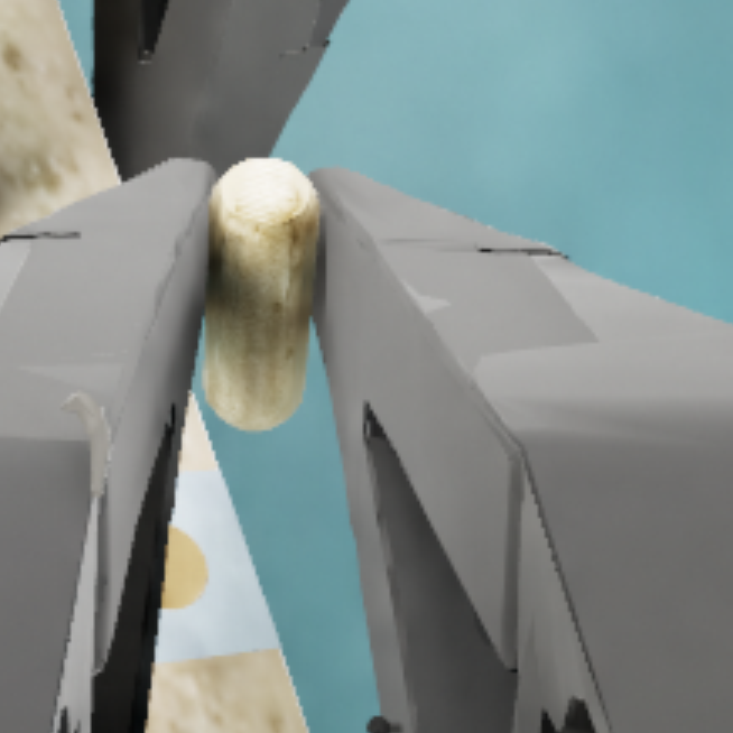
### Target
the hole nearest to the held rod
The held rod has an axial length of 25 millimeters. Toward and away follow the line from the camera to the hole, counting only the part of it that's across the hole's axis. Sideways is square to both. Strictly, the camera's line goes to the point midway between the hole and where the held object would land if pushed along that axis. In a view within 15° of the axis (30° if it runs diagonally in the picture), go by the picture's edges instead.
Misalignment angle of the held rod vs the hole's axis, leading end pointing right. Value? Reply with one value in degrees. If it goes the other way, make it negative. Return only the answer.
18

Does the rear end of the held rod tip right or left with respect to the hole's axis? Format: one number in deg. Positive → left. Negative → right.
18

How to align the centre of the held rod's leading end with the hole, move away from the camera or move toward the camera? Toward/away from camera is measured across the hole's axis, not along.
Toward
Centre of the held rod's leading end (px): [253, 398]
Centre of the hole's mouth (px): [161, 564]
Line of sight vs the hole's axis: 36°
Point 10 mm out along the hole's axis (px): [204, 501]
